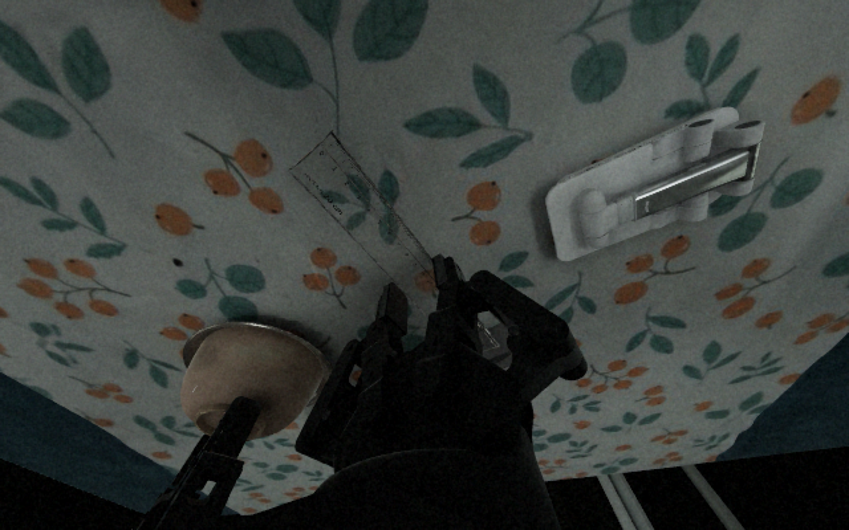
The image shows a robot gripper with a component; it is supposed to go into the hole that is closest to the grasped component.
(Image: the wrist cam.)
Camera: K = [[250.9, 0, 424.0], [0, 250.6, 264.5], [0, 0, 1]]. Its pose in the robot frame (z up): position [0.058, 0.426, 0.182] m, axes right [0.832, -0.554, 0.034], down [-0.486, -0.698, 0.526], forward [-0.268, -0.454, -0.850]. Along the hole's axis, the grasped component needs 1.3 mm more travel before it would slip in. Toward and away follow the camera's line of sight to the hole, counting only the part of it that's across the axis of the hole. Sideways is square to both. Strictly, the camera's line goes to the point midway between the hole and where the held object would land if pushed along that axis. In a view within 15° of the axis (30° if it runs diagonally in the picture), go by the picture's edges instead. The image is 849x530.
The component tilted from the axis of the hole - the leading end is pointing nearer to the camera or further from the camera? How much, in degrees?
1° further
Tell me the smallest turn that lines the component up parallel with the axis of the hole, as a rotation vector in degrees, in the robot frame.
[-1, 0, -1]
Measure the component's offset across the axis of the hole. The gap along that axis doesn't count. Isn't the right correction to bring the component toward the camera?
Yes
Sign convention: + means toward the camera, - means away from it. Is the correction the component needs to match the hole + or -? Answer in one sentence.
The correction is +.
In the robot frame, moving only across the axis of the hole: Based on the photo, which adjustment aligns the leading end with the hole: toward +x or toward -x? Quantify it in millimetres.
5 mm +x
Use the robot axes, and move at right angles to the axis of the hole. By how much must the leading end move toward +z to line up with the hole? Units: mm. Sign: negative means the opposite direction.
13
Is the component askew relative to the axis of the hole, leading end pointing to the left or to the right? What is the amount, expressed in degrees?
1° right
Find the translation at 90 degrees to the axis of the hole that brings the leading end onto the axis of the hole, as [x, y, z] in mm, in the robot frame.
[4.7, 0.0, 12.5]
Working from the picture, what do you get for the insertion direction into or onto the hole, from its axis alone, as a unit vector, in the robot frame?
[0.00, -1.00, 0.00]
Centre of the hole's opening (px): (490, 362)
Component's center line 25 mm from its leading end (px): (469, 337)
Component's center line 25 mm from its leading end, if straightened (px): (469, 337)
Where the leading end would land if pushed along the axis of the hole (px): (482, 352)
